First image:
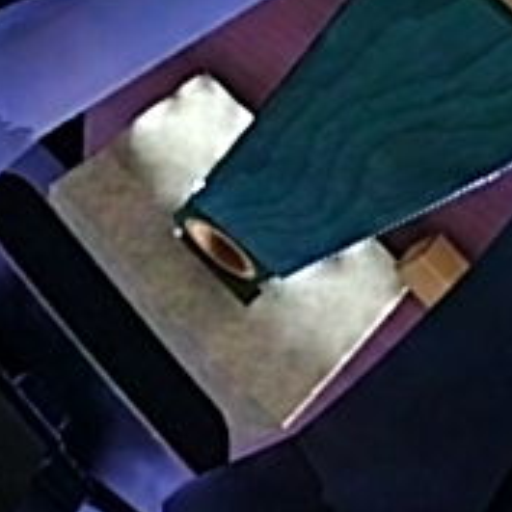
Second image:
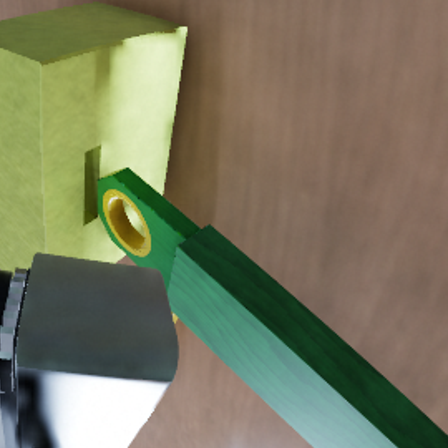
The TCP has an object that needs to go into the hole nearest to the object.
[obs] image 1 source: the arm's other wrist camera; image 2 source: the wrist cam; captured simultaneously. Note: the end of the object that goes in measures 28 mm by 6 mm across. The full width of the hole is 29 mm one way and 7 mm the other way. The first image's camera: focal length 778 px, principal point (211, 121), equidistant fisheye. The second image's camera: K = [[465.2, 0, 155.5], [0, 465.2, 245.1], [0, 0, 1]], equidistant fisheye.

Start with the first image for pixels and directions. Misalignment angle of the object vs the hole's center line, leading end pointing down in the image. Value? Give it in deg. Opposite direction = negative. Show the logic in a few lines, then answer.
Leading end at (214, 250)
50 mm back along its center line: (269, 206)
If it were straight, that would be at (273, 167)
The difference has a component of 37.6 px down in the image
At about 4.32 px/mm, that's 37.6 / 4.32 = 8.7 mm
Its back end leans asin(8.7 / 50) = 10° that way, so its leading end points up in the image
Answer: -10

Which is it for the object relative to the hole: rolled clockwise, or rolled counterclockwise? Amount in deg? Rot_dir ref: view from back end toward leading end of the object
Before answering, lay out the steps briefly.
Across its leading end, its midline runs from (189, 229) to (238, 270)
Matched to the hole, that would run from (192, 226) to (235, 273)
So it's rolled about 8° counterclockwise
Answer: 8° counterclockwise
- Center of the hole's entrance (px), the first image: (218, 262)
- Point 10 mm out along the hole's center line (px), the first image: (227, 249)
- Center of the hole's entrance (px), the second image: (91, 187)
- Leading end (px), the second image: (104, 192)
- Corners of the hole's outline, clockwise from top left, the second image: (85, 152), (101, 144), (97, 217), (83, 226)
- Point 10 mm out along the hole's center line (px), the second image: (114, 200)
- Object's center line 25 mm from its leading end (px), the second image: (158, 241)
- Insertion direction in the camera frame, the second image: [-0.78, -0.48, 0.41]
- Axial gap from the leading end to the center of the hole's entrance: 7.2 mm
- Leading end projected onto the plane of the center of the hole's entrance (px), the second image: (88, 182)
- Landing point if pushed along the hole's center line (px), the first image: (207, 259)
